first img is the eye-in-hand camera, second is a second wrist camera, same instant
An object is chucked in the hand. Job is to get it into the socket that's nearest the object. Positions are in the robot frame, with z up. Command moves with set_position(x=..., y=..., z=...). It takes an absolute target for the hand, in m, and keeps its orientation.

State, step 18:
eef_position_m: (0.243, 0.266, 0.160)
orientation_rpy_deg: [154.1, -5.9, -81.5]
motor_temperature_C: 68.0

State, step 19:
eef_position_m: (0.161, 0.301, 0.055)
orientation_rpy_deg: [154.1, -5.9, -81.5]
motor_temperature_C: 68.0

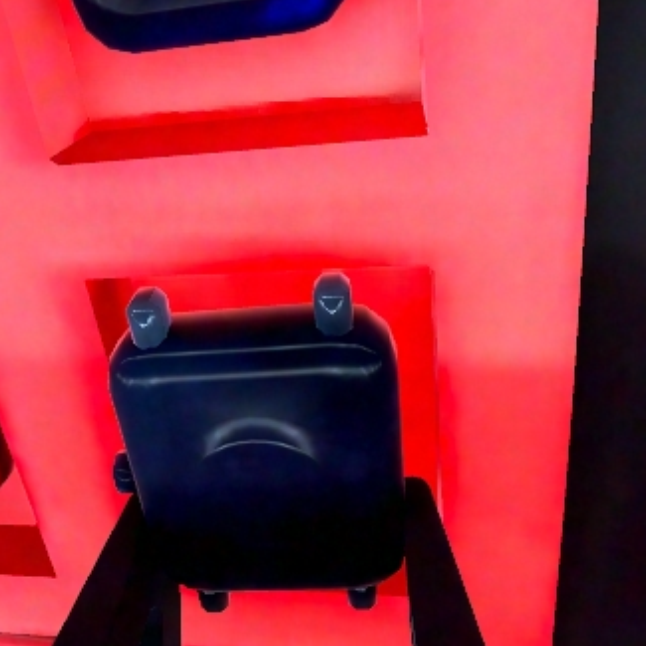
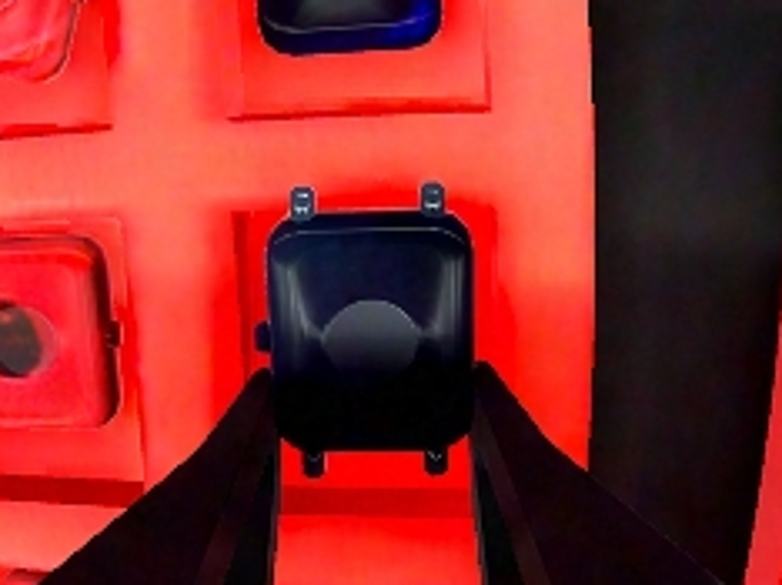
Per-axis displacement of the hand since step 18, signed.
(-0.082, 0.035, -0.105)
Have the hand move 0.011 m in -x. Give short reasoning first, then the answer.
Now at (0.161, 0.301, 0.055)
Move by (-0.011, 0.000, 0.000)
x: 0.161 - 0.011 = 0.150
y: 0.301 + 0.000 = 0.301
z: 0.055 + 0.000 = 0.055
Answer: set_position(x=0.150, y=0.301, z=0.055)
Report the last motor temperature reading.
68.0 C
